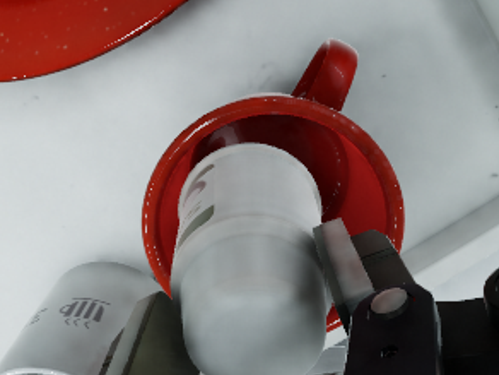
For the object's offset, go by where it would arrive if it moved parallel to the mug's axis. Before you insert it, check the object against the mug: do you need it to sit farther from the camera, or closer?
Farther
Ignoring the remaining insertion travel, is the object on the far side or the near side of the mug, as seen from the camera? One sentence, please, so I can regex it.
It is on the near side.
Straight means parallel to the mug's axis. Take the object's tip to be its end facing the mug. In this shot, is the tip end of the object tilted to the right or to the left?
It's tilted to the left.
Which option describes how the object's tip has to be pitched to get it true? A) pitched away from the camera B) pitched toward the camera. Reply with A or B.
A
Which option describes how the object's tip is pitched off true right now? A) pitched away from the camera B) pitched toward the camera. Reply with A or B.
B
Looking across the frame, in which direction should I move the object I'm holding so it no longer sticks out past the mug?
To the right.
